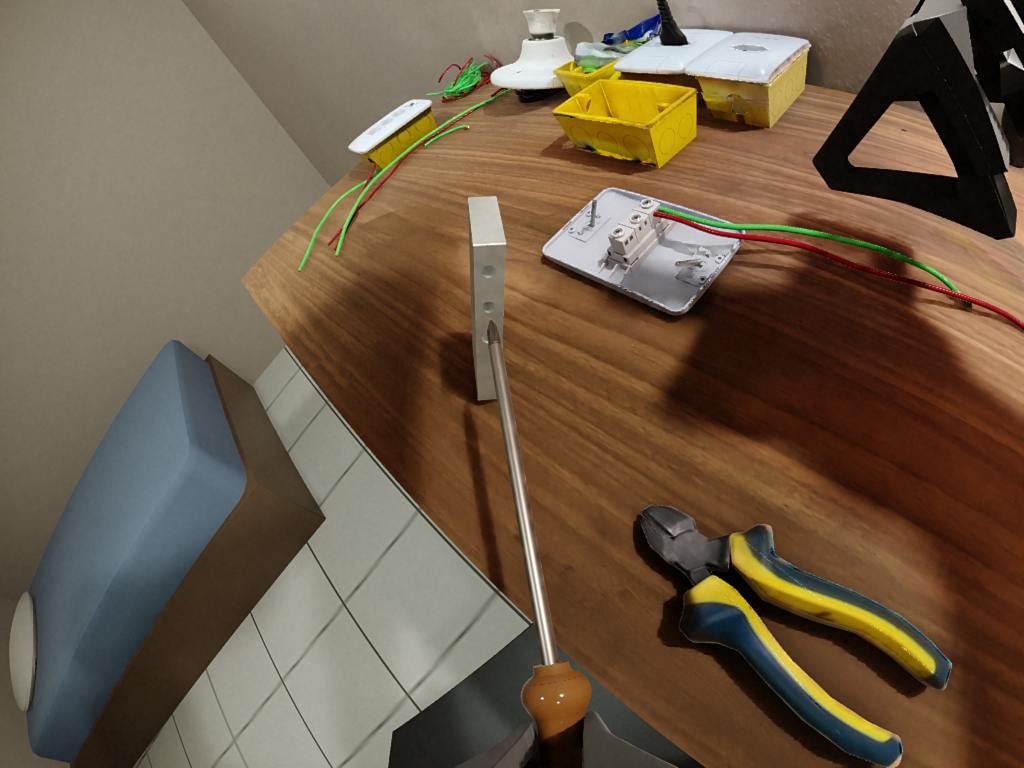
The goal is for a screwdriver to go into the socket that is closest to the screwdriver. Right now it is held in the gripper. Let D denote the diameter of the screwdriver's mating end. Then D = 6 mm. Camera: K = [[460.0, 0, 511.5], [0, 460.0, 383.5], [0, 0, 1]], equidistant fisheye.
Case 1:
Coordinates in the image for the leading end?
(490, 320)
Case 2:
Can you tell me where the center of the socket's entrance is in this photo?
(488, 307)
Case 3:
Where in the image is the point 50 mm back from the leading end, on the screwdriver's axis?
(507, 419)
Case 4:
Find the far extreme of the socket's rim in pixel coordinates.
(489, 312)
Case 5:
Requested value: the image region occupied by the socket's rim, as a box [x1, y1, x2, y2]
[481, 301, 496, 312]
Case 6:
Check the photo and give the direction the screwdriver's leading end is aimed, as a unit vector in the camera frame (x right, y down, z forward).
[-0.16, -0.85, 0.50]
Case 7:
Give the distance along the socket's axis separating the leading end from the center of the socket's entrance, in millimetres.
9.0 mm
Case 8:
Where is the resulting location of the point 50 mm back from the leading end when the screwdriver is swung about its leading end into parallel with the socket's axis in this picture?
(503, 411)
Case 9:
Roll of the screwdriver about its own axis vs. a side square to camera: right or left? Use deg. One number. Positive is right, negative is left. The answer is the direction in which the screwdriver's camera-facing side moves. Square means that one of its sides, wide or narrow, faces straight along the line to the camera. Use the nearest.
14
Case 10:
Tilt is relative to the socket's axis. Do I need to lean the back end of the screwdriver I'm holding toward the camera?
Yes.
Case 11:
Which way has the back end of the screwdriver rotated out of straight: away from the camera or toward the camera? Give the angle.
Away from the camera, 8°
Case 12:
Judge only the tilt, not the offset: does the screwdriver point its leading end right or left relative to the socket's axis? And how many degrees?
left, 1°
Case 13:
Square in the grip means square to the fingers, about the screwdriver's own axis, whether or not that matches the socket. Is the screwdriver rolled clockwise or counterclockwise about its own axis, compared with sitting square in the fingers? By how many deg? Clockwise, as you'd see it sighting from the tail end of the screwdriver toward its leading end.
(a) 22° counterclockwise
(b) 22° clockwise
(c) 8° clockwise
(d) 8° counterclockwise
b
